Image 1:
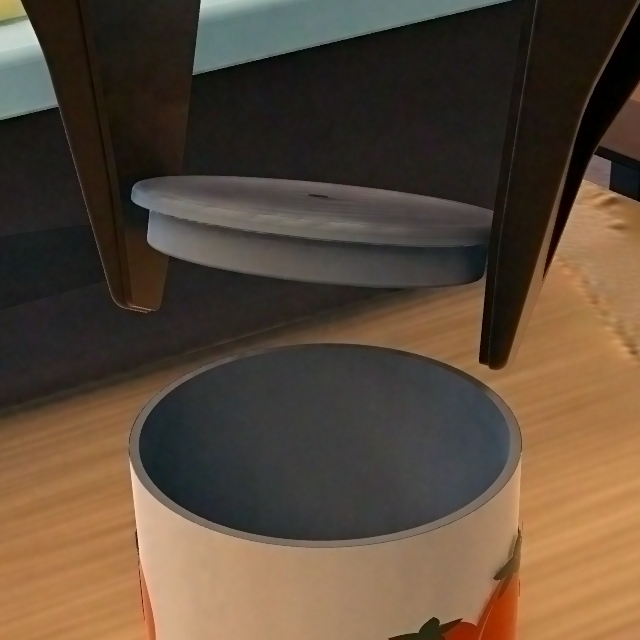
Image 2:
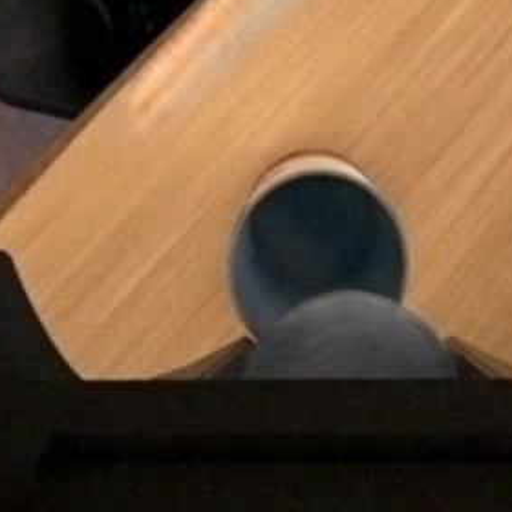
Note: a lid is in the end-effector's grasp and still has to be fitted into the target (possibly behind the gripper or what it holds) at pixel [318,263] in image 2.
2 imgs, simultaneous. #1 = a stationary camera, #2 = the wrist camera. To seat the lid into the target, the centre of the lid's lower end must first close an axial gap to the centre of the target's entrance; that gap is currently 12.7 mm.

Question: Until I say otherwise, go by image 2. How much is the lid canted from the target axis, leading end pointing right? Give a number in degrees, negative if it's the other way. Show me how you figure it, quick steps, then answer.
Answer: Leading end at (348, 378)
10 mm back along its center line: (349, 417)
If it were straight, that would be at (353, 401)
The difference has a component of 5.7 px left
At about 5.03 px/mm, that's 5.7 / 5.03 = 1.1 mm
Its rear end leans asin(1.1 / 10) = 6° that way, so its leading end points right
Answer: 6

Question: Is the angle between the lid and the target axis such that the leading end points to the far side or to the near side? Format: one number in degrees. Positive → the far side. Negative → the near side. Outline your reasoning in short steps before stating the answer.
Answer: If it were straight, the lid would be seen about 22° from end-on
It's seen about 40° from end-on
Its rear end leans 40 - 22 = 18° to the far side, so its leading end points to the near side
Answer: -18

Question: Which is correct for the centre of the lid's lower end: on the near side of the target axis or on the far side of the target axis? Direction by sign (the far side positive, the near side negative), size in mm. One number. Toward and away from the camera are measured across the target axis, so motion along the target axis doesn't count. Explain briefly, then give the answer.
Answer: Image 2: leading end at (348, 378), target at (318, 263)
Image 1: leading end at (312, 256), target at (320, 433)
Let g be the gap along the axis, d the offset away from image 2's camera, and s the offset to the right in image 2
s ≈ 2.7 mm
In image 2 it looks 23.3 mm out along the axis: 0.24 g + 0.97 d - 0.03 s = 23.3
In image 1 it looks 22.0 mm out along the axis: 0.85 g + 0.52 d + 0.06 s = 22.0
Solving: g = 12.9 mm, d = 20.9 mm
Answer: 20.9
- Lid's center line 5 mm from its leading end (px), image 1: (316, 216)
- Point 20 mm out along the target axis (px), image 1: (315, 275)
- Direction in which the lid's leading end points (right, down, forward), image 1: [-0.08, 0.97, 0.23]
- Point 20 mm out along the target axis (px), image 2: (321, 288)
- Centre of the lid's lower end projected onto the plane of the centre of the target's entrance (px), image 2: (344, 354)
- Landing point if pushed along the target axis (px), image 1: (314, 346)
